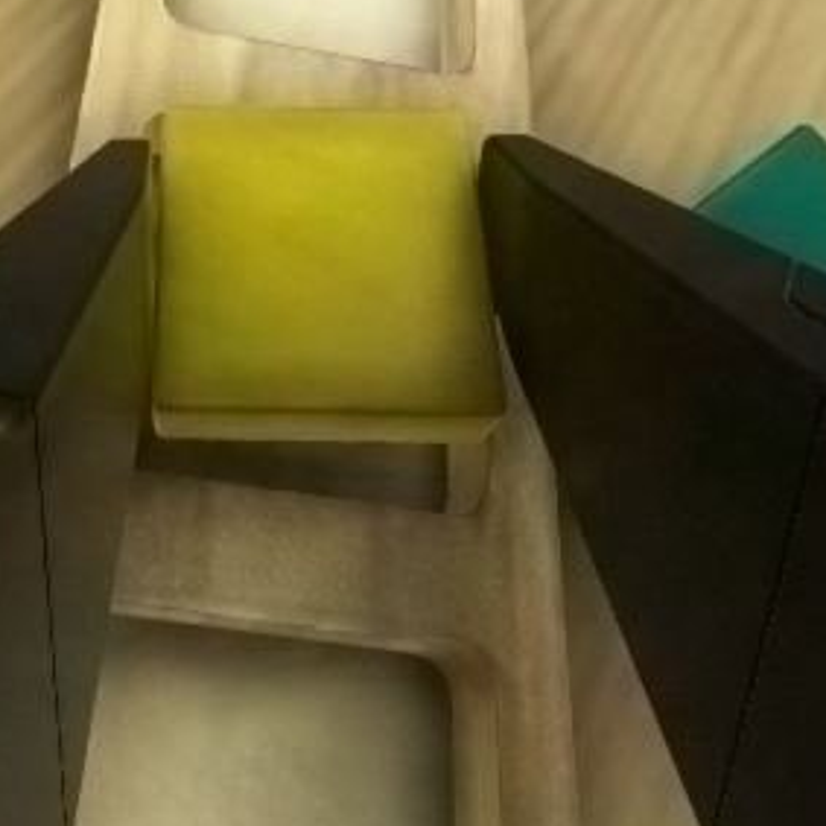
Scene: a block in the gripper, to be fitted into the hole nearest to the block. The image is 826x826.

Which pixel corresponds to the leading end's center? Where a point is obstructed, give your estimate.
(312,286)

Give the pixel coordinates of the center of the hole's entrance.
(305,296)

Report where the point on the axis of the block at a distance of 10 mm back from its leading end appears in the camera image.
(321,248)

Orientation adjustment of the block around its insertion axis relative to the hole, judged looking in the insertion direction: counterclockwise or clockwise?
clockwise

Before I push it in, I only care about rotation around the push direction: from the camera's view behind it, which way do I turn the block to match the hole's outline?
Clockwise

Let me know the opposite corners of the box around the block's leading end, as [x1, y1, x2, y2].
[154, 150, 484, 446]

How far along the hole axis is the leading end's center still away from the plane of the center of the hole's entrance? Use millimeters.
3.1 mm

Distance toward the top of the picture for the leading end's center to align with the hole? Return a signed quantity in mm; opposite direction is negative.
0.0

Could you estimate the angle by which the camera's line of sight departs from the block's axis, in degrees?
22

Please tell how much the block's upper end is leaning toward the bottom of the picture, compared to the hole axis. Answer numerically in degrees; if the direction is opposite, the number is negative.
-2

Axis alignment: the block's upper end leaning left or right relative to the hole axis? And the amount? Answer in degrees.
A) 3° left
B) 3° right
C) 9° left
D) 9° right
C

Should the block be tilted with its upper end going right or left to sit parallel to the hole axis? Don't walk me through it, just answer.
Right

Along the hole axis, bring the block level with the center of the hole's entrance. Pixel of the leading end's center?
(305,296)

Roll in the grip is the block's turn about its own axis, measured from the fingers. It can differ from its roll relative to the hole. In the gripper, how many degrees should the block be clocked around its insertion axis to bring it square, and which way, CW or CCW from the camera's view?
2° CCW

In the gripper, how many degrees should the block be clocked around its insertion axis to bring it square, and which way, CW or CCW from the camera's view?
2° CCW
